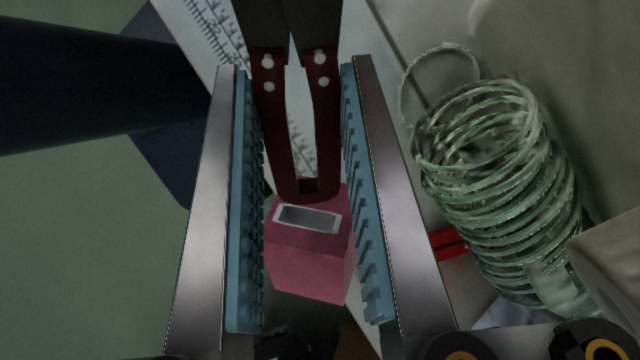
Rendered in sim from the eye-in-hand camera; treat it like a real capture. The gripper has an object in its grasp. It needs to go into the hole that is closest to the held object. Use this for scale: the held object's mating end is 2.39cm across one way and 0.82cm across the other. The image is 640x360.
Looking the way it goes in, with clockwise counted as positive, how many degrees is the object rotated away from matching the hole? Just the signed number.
-20
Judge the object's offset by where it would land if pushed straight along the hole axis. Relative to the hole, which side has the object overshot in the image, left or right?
Right
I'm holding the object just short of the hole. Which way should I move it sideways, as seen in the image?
Left.
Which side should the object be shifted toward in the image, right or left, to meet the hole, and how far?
Left, 2.4 mm
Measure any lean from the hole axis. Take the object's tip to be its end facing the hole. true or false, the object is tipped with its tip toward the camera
false
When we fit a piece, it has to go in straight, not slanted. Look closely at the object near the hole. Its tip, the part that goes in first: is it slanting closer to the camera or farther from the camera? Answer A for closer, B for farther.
B
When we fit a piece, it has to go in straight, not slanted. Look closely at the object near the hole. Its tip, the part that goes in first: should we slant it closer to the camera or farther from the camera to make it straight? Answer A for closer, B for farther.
A
